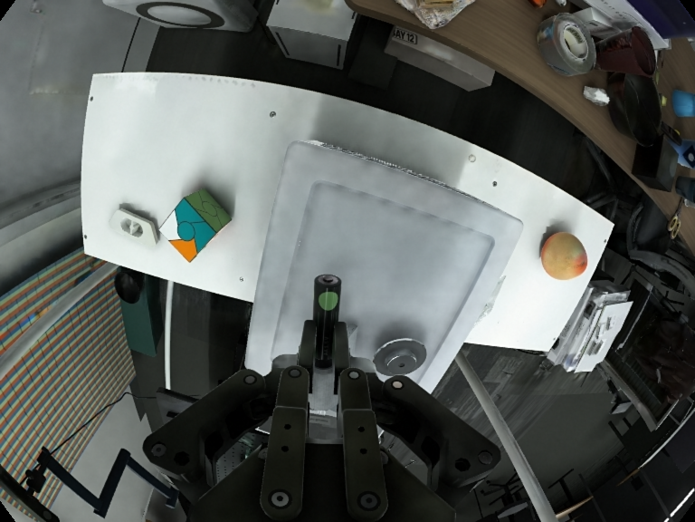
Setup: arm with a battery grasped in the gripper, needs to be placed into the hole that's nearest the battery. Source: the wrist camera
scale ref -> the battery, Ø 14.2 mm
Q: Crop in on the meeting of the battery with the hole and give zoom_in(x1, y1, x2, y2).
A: zoom_in(210, 260, 380, 430)
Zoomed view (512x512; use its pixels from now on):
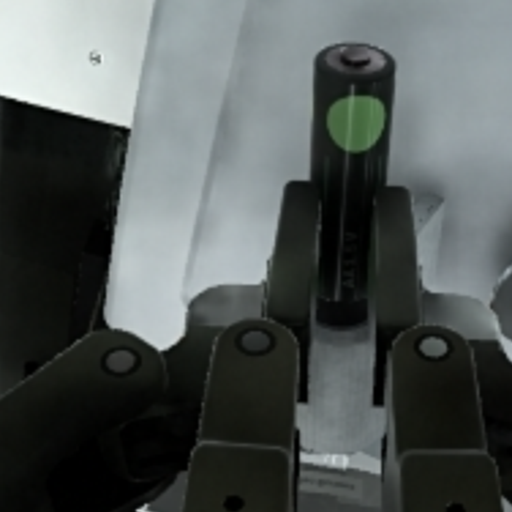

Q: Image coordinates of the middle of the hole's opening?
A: [339, 302]

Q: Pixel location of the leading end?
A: [342, 280]

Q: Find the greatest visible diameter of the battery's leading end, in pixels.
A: 72 px

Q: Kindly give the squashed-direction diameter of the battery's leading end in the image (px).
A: 47 px

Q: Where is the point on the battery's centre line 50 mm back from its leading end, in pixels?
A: [355, 56]

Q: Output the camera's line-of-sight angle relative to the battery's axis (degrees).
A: 48 degrees

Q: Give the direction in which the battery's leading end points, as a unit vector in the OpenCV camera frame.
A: [-0.09, 0.91, 0.40]

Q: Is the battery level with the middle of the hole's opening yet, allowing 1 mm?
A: no

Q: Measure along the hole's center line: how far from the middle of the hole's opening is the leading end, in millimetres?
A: 13.6 mm

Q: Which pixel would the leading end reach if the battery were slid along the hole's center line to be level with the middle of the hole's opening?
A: [339, 328]

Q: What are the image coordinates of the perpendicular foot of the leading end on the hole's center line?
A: [342, 254]

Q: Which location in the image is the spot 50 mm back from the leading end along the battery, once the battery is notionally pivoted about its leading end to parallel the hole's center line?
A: [357, 56]

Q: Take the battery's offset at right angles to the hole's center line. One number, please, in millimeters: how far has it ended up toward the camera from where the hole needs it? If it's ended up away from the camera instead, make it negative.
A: +8.1 mm
